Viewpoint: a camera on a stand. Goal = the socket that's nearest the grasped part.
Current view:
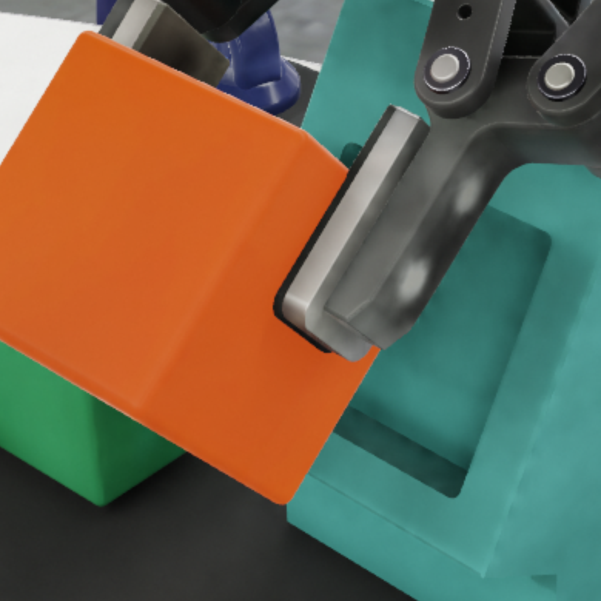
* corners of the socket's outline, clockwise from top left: (346, 138), (555, 236), (456, 502), (259, 390)

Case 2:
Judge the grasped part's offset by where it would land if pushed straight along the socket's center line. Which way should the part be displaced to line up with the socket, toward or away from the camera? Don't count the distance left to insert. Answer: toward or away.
toward

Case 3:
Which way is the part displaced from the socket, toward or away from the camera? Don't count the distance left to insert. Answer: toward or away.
away

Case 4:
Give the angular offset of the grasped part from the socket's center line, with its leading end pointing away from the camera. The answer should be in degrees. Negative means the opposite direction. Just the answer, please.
9

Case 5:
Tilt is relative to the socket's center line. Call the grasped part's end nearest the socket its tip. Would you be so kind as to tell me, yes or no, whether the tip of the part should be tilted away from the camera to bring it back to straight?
No
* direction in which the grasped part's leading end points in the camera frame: [0.46, 0.32, 0.83]

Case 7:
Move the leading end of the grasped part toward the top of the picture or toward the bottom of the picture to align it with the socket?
up

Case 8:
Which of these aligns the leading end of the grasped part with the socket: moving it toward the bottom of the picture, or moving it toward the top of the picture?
up

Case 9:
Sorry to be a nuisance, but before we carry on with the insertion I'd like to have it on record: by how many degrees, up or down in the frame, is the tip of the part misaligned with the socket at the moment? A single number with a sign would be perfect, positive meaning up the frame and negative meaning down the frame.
-18°

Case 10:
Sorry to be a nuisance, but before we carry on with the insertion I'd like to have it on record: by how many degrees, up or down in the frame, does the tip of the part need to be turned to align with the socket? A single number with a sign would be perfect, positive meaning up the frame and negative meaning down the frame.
+18°
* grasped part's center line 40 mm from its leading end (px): (138, 236)
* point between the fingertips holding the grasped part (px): (180, 289)
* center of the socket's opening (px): (400, 316)
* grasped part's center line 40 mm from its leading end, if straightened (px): (93, 310)

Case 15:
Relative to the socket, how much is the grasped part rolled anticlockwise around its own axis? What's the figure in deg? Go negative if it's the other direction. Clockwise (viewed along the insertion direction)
0
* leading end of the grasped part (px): (258, 322)
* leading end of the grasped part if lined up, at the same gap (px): (264, 306)
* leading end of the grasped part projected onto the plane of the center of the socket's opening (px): (394, 332)
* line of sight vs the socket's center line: 37°

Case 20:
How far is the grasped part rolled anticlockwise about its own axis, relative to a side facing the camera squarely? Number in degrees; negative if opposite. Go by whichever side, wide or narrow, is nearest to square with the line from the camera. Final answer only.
6
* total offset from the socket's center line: 3 mm
